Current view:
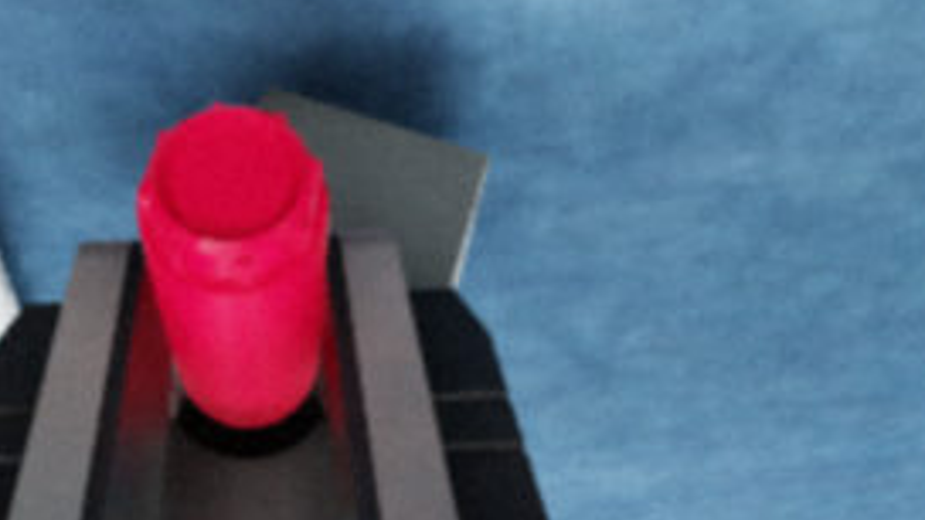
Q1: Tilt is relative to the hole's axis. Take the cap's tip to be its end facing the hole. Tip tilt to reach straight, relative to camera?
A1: 10° toward the camera.
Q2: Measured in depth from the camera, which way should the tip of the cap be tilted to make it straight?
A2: Toward the camera
